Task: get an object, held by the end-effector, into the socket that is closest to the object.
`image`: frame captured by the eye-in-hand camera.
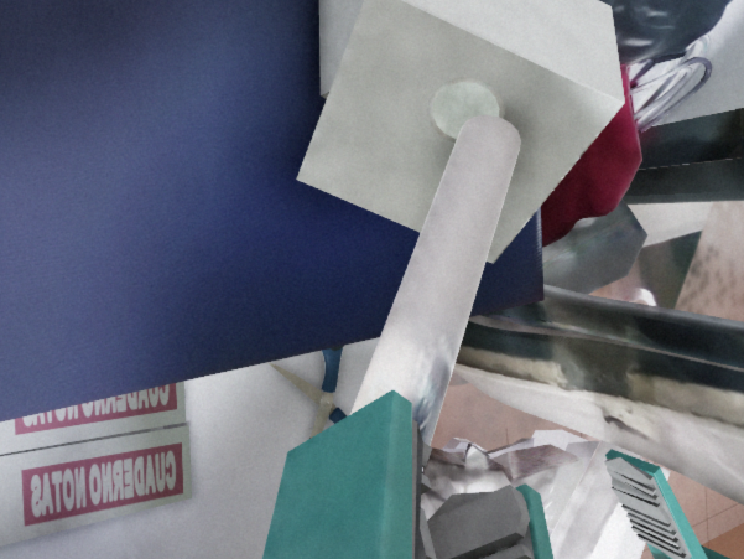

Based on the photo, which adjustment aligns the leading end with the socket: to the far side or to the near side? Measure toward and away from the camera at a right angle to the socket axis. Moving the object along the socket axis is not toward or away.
Near side
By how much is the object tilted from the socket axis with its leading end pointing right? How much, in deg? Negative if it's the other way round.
8
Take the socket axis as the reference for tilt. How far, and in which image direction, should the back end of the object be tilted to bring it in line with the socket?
8° to the right
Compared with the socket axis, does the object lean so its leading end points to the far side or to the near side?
Near side
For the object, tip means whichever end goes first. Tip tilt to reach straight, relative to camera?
9° away from the camera.
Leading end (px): (489, 139)
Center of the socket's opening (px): (465, 112)
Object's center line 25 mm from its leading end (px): (465, 209)
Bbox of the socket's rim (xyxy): [432, 82, 499, 139]
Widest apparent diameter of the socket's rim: 67 px
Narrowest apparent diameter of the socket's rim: 57 px
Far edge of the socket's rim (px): (461, 140)
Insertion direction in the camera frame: [0.21, -0.70, 0.68]
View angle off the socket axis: 32°
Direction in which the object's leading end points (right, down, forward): [0.34, -0.77, 0.54]
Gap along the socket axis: 4.4 mm
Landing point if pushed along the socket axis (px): (491, 129)
